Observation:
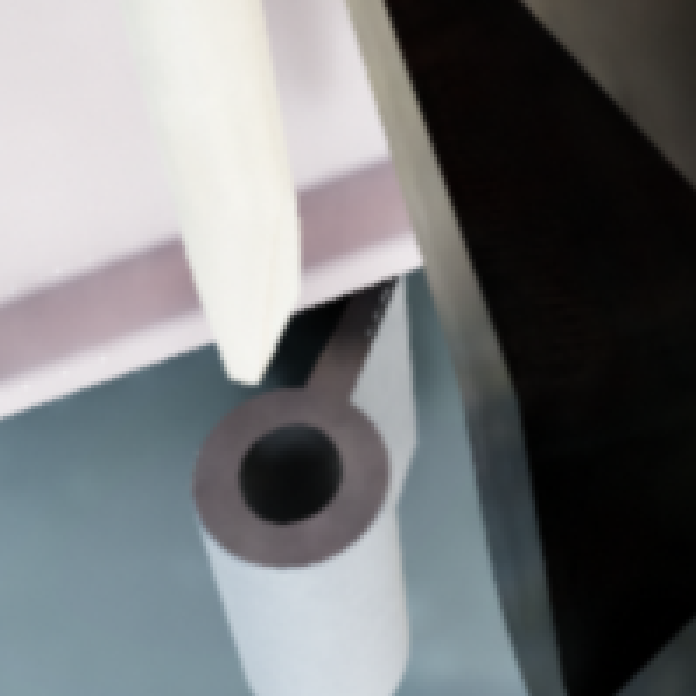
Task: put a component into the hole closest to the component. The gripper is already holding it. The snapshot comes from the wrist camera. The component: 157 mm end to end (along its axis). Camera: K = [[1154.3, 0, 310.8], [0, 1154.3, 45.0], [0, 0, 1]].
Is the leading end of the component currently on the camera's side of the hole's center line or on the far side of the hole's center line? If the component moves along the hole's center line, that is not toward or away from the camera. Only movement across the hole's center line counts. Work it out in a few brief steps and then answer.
Leading end at (265, 337), hole at (290, 472)
Gap along the axis ≈ 23.8 mm
Pushed straight in, it lands at (289, 453)
Its miss has a component of 19.0 px away from the camera
Scale that way ≈ 7.05 px/mm
Offset = 19.0 / 7.05 = 2.7 mm
Final answer: far side

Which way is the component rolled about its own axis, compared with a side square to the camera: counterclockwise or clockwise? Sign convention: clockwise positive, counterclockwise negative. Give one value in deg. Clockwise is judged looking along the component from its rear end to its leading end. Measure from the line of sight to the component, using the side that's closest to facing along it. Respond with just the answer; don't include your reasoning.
33

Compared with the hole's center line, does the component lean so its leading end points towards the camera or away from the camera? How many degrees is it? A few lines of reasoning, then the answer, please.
Leading end at (265, 337)
30 mm back along its center line: (224, 153)
If it were straight, that would be at (227, 150)
The difference has a component of 3.0 px towards the camera
At about 6.9 px/mm, that's 3.0 / 6.9 = 0.4 mm
Its rear end leans asin(0.4 / 30) = 1° that way, so its leading end points away from the camera
Final answer: away, 1°
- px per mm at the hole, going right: 8.0
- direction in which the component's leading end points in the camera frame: [0.11, 0.77, 0.63]
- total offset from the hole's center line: 2.7 mm
